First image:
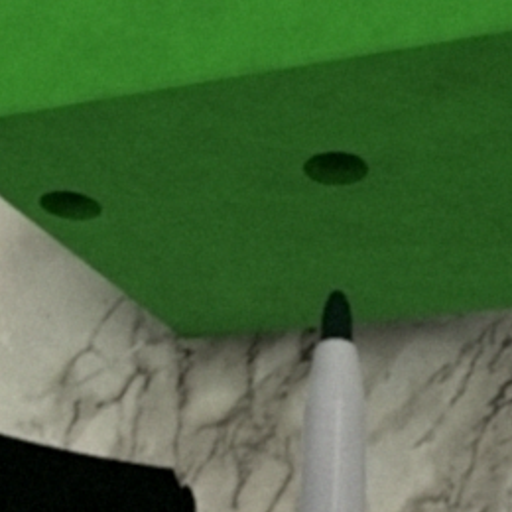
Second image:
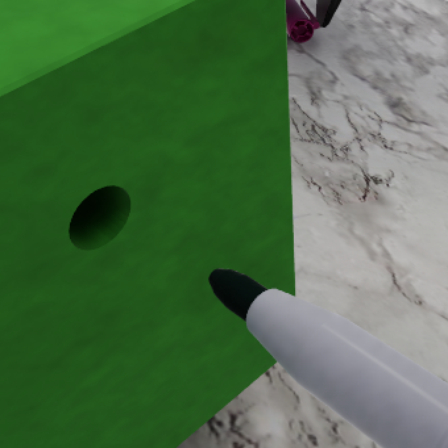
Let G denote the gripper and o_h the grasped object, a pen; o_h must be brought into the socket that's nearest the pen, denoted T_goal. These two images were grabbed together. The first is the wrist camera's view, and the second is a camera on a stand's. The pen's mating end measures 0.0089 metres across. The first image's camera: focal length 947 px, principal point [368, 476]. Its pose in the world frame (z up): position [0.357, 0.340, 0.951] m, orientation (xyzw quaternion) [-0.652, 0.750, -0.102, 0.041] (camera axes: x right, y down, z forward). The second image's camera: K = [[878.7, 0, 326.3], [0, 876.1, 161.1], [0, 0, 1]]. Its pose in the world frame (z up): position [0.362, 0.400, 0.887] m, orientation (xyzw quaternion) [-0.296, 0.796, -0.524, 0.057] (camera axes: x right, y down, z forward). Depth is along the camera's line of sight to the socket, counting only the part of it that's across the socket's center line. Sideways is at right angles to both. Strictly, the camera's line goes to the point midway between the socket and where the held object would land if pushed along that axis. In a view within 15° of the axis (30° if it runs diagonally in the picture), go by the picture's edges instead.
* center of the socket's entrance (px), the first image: [336, 169]
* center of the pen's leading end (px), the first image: [337, 289]
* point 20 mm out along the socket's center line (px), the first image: [335, 295]
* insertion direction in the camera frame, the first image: [0.00, -0.98, 0.21]
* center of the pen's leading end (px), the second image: [211, 273]
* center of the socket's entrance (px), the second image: [100, 218]
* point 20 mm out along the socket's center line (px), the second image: [200, 297]
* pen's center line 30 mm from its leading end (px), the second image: [410, 413]
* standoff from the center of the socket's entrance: 20.8 mm
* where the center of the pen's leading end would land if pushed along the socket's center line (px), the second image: [105, 192]
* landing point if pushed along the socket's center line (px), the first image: [338, 154]
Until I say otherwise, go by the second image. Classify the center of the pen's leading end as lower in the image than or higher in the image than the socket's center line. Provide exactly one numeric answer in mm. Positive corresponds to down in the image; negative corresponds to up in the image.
-3.0
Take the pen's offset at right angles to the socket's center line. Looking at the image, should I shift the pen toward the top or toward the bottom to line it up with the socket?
Shift it toward the bottom of the image.
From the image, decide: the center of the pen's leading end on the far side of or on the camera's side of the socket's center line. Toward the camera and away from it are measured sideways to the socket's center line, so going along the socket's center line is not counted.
camera's side
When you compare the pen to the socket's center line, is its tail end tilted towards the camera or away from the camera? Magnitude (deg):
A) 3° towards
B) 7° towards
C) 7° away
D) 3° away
A
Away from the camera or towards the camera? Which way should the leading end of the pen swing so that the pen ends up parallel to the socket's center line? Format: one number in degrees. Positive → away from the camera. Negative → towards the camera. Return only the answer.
-3
